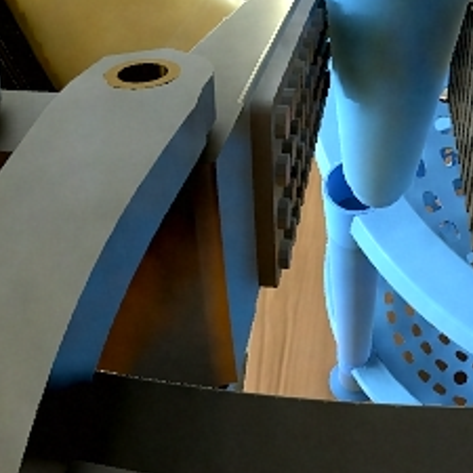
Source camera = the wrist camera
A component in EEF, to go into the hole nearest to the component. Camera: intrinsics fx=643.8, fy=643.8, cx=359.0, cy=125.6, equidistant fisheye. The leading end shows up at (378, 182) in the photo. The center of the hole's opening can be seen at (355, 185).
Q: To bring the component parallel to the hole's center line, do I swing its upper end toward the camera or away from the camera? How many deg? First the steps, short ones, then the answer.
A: Leading end at (378, 182)
50 mm back along its center line: (383, 130)
If it were straight, that would be at (385, 83)
The difference has a component of 42.3 px toward the camera
At about 3.28 px/mm, that's 42.3 / 3.28 = 12.9 mm
Its upper end leans asin(12.9 / 50) = 15° that way, so its leading end points away from the camera
So: 15° away
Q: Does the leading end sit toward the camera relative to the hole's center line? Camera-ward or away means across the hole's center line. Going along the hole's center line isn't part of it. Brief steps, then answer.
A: Leading end at (378, 182), hole at (355, 185)
Gap along the axis ≈ 14.3 mm
Pushed straight in, it lands at (376, 202)
Its miss has a component of 17.0 px toward the camera
Scale that way ≈ 2.61 px/mm
Offset = 17.0 / 2.61 = 6.5 mm
So: Yes
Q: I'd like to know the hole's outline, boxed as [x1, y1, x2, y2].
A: [327, 160, 384, 210]
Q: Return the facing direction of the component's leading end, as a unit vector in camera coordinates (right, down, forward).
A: [0.00, 0.33, 0.94]
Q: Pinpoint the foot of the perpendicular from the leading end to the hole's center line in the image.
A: (356, 163)
